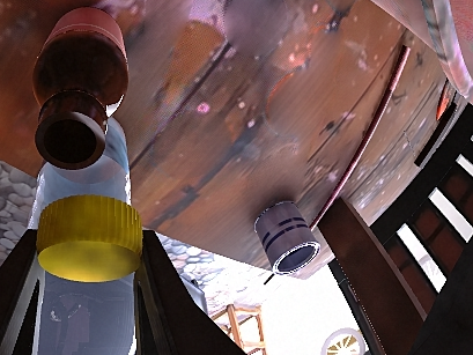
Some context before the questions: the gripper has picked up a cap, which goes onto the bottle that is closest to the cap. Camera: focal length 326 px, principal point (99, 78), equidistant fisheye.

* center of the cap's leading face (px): (90, 223)
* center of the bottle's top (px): (69, 142)
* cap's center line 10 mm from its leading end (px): (89, 252)
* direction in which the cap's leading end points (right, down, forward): [0.01, -0.54, 0.84]
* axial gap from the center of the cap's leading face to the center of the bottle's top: 27.5 mm
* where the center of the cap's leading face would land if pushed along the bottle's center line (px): (93, 168)
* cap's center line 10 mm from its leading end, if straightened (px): (89, 249)
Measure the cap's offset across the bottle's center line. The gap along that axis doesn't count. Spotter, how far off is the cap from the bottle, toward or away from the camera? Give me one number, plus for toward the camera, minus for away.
-11.0 mm
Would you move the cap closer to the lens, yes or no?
Yes
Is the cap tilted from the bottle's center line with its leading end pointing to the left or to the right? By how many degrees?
left, 1 deg
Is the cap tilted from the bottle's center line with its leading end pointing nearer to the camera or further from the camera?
nearer
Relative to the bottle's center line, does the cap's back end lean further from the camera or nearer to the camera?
further
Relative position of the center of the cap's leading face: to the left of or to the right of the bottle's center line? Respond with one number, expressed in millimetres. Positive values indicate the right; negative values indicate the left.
9.3
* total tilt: 10 deg
